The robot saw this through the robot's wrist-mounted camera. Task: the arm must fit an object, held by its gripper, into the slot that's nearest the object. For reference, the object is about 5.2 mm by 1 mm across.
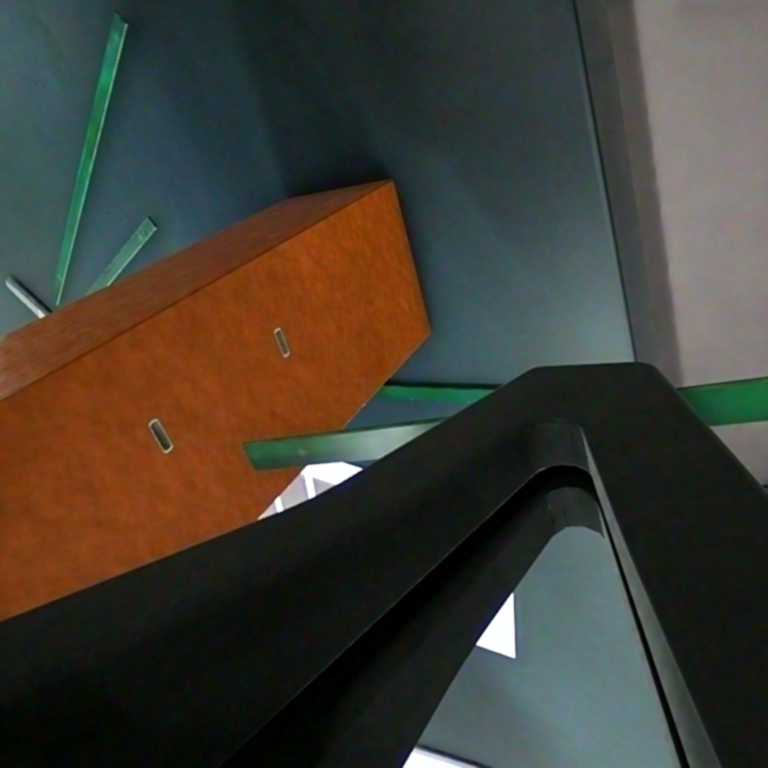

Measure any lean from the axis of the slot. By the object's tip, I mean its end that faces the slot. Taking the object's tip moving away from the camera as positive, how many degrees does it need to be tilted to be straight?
7°

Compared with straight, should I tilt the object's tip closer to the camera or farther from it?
Farther from the camera.

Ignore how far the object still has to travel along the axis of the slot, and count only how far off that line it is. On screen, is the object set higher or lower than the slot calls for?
lower

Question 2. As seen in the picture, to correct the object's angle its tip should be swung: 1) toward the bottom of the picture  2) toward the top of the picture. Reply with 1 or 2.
2

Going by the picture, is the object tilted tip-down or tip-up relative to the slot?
tip-down

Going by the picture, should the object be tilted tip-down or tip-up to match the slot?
tip-up
